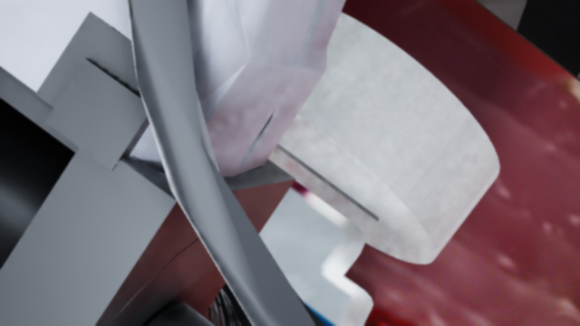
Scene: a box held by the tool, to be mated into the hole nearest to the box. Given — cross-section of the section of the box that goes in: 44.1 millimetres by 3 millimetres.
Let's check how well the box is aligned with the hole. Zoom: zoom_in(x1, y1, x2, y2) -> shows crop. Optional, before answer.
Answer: zoom_in(200, 40, 450, 290)
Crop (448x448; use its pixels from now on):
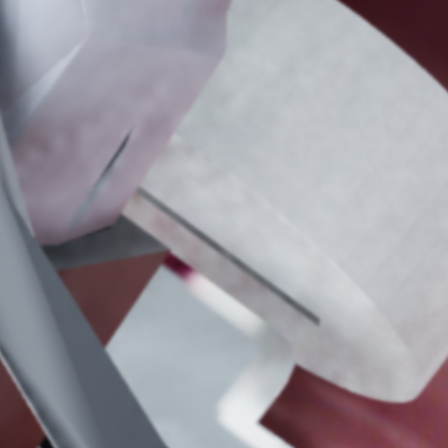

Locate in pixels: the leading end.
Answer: [204, 277]

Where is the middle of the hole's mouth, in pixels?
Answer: [211, 243]

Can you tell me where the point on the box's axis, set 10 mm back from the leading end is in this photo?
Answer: [168, 323]

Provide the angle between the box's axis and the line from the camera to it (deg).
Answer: 83

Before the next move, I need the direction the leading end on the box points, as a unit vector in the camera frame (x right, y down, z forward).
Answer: [0.60, -0.79, 0.12]

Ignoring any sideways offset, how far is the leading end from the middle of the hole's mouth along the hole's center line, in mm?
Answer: 5 mm

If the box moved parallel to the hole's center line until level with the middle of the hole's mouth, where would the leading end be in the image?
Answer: [223, 253]

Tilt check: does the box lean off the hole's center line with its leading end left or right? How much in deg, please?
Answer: 1° left

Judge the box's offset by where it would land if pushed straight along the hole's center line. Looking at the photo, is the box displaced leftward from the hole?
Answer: No

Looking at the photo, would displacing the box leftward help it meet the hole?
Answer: Yes

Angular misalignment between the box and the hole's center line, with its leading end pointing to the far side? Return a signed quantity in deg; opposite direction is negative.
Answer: -6

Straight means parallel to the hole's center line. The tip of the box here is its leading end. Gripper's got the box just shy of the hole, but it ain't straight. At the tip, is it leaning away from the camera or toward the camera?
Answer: Toward

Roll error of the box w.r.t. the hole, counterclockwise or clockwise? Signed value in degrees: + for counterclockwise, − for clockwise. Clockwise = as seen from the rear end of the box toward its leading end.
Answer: 2
